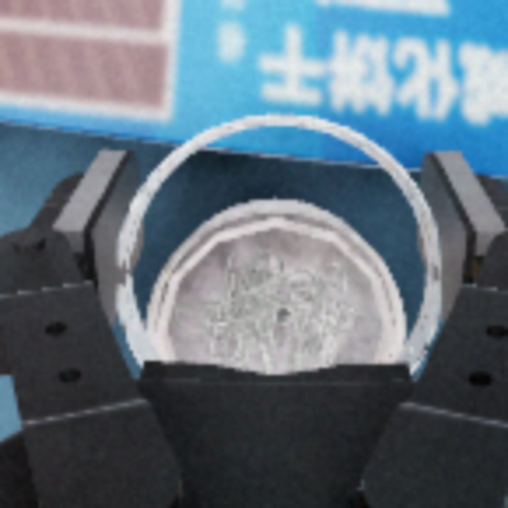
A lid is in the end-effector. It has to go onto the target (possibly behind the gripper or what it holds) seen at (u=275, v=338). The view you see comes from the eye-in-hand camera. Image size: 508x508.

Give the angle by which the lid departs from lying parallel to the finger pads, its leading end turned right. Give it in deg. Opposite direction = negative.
-1
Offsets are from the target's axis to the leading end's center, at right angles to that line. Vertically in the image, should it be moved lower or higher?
Lower
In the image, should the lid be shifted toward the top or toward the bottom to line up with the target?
Toward the bottom
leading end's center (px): (279,272)
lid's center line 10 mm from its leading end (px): (279,278)
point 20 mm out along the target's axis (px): (275,361)
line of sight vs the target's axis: 13°
